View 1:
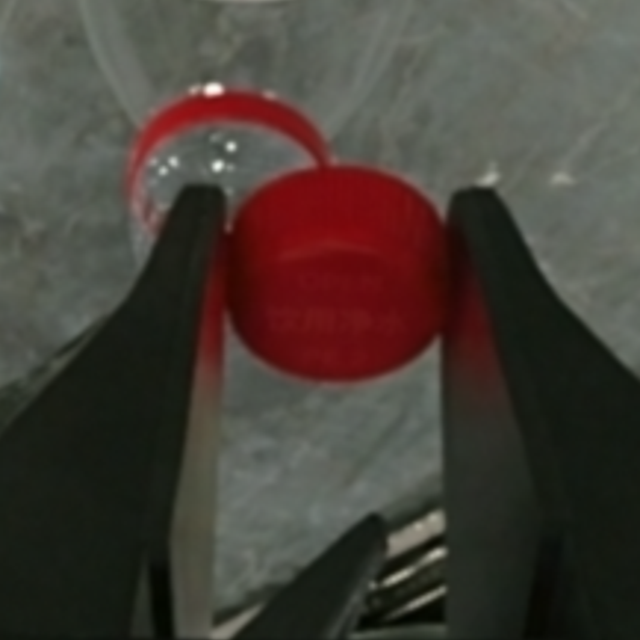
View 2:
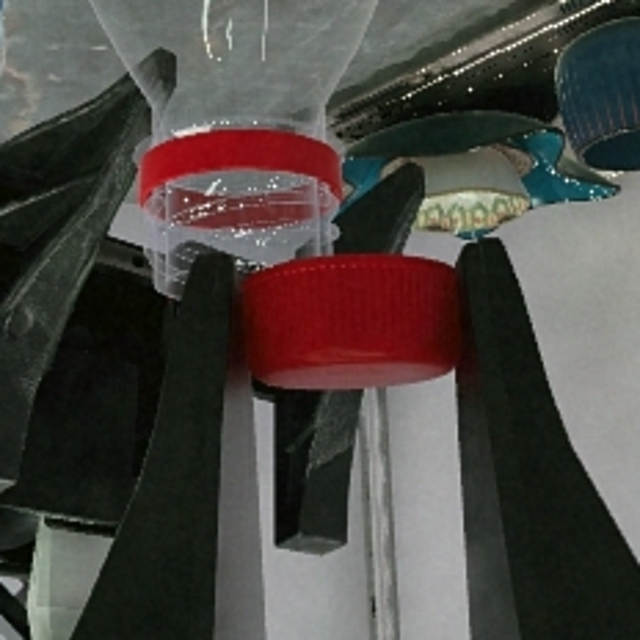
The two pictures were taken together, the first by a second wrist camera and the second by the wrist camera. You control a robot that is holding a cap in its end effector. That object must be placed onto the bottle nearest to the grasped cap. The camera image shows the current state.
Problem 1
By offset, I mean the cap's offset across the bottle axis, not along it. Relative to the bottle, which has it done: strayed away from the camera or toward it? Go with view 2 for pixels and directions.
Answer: toward
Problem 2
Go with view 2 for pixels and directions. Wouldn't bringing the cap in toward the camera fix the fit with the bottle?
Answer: No
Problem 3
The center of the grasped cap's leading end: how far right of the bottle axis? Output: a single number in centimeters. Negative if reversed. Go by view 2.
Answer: 1.42
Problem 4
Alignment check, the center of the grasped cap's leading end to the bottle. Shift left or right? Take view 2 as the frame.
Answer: Left
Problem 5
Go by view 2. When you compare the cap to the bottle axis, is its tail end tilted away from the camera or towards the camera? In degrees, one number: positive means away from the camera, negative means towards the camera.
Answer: 0
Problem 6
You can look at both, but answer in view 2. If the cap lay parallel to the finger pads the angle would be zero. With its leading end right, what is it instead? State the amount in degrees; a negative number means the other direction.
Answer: 0
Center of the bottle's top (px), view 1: [226, 256]
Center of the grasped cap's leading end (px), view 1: [337, 246]
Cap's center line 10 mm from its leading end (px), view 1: [337, 304]
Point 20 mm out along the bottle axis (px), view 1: [220, 373]
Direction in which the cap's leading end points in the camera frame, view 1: [-0.03, -0.72, 0.69]
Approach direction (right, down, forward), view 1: [-0.04, -0.72, 0.69]
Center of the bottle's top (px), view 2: [244, 285]
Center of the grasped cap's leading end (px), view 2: [350, 281]
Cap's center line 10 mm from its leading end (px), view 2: [354, 356]
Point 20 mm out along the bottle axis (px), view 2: [248, 434]
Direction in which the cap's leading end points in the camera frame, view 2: [-0.05, -0.96, 0.27]
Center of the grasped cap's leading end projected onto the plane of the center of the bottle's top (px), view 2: [350, 273]
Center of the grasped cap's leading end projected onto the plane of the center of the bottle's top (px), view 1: [337, 240]
